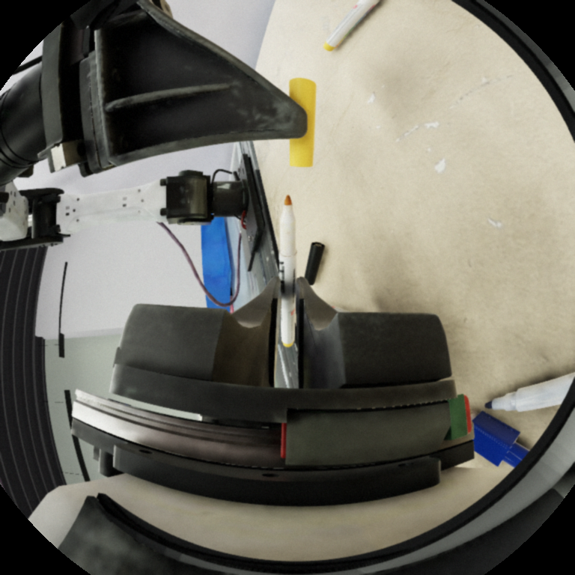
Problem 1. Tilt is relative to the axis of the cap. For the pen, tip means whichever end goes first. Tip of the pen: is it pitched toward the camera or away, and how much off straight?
Toward, 12°

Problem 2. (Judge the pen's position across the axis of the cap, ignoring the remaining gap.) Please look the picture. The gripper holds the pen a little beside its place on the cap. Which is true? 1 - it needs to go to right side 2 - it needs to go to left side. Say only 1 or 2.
1

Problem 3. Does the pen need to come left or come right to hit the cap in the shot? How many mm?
Right, 6.0 mm
